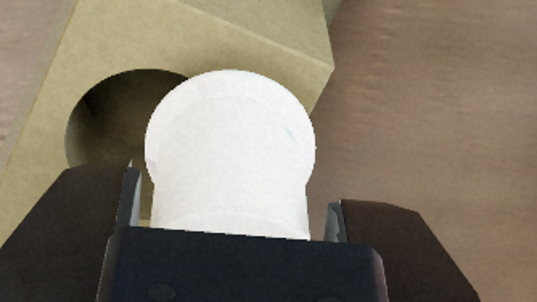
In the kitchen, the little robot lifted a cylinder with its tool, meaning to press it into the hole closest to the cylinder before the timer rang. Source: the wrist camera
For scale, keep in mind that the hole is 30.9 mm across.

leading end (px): (230, 147)
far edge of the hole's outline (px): (147, 220)
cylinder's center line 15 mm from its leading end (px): (229, 187)
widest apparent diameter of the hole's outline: 170 px
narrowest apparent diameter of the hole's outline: 150 px
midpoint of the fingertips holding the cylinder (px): (230, 240)
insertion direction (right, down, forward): [-0.01, -0.47, 0.88]
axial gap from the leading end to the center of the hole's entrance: 4.3 mm
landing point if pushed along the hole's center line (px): (229, 136)
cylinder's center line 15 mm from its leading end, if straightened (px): (230, 187)
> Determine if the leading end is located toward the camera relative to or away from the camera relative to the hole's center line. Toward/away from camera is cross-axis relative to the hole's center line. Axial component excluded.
toward
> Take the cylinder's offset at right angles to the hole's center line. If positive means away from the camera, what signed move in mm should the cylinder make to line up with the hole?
+2.7 mm
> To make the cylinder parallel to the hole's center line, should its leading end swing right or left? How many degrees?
1 deg left
